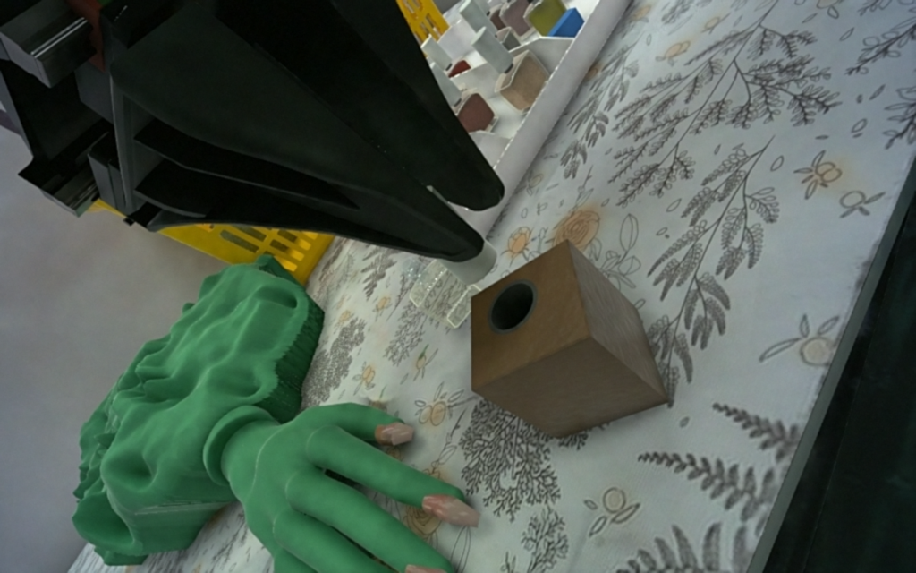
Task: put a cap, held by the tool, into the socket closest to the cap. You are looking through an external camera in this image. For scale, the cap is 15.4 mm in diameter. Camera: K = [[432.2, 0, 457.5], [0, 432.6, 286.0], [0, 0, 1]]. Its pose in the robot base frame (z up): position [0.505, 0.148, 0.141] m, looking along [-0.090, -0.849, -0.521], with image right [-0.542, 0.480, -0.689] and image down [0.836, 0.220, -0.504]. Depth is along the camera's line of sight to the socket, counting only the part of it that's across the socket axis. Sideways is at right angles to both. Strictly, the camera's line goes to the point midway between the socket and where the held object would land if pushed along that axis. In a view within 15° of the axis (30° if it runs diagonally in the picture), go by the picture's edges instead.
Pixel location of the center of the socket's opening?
[511, 306]
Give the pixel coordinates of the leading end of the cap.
[480, 267]
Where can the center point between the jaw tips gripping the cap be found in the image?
[456, 233]
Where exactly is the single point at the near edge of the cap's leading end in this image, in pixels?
[489, 274]
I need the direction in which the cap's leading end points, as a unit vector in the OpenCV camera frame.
[0.67, 0.59, 0.45]
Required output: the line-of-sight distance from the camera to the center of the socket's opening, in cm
14.7 cm
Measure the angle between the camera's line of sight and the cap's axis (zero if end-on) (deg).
63
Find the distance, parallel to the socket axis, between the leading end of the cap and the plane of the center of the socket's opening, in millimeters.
16 mm
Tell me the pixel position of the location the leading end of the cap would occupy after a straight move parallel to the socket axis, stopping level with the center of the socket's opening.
[510, 291]
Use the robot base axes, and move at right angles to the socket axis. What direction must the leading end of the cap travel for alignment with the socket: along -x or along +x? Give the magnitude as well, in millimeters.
5 mm +x
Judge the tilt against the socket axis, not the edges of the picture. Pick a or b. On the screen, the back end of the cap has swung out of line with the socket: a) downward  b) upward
b
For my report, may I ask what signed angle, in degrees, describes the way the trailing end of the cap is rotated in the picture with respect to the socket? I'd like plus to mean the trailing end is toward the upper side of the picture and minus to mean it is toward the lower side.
+4°
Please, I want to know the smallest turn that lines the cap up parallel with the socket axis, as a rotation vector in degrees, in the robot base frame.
[-4, 5, 0]
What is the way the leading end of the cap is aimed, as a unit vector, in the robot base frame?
[0.08, 0.07, -0.99]
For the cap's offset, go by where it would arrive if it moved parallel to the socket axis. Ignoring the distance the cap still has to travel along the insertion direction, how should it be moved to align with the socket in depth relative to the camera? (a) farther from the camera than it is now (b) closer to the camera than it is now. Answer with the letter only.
b
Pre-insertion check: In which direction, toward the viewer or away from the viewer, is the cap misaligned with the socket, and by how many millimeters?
Away from the viewer, 6 mm
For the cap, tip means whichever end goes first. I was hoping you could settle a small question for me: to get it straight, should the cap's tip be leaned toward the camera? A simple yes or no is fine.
No
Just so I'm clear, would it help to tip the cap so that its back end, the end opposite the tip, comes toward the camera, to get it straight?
Yes
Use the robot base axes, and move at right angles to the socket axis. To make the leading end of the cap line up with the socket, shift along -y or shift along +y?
+y
